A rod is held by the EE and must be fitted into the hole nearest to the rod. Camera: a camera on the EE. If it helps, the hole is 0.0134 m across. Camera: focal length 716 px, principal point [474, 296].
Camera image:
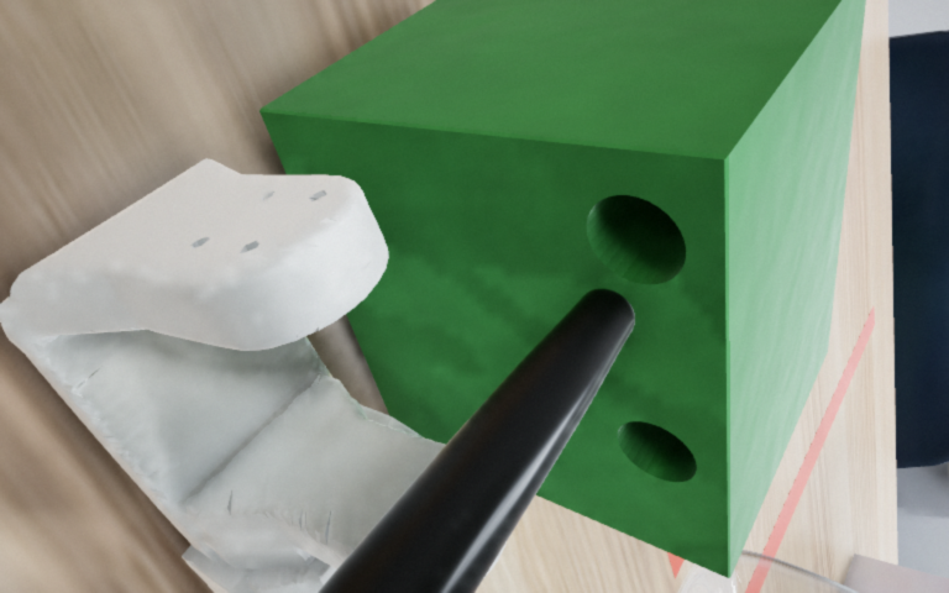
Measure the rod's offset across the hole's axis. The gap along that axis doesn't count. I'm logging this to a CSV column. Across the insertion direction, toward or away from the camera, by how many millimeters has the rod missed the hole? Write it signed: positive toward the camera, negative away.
-3.9
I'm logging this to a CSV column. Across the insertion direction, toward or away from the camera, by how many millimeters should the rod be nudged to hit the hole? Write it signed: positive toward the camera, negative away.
3.9
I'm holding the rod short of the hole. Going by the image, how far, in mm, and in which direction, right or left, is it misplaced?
2.7 mm, right
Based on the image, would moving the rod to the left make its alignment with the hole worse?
No
